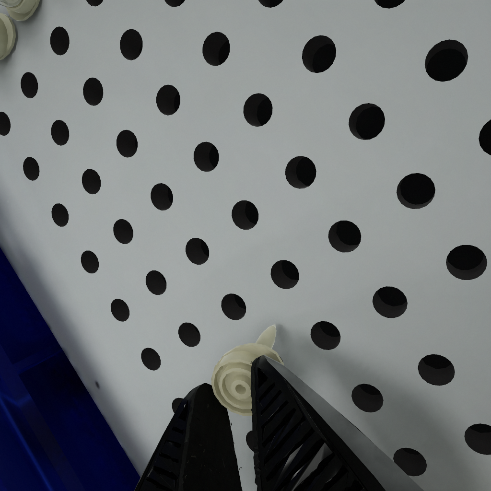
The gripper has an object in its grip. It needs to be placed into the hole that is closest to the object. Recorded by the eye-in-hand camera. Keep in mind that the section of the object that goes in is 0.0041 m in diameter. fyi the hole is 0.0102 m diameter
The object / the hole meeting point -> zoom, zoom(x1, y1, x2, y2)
zoom(180, 220, 380, 420)
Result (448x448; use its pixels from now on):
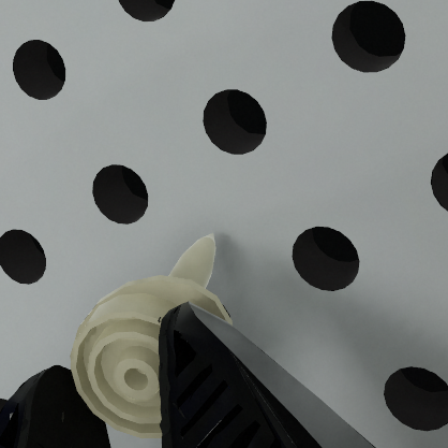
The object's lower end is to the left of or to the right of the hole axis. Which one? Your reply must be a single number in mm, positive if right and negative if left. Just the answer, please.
-2
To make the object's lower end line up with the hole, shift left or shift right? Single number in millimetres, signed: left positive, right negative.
-2
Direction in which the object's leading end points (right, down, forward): [0.30, -0.27, 0.92]
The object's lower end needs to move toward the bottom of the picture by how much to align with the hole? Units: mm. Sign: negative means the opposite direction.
-17
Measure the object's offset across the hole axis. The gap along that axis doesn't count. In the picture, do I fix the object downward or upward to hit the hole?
Fix it upward in the picture.
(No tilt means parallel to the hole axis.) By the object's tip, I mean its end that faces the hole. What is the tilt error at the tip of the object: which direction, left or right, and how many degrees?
Left, 8°
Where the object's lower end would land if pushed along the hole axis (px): (220, 225)
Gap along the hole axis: 3 mm
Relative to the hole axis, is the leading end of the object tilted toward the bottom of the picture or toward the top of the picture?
Up
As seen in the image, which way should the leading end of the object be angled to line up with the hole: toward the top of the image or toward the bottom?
bottom
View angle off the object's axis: 30°
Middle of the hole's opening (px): (234, 122)
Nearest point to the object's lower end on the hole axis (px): (227, 127)
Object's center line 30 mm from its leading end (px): (157, 338)
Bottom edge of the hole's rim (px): (233, 154)
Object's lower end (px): (213, 232)
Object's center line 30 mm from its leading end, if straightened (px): (127, 320)
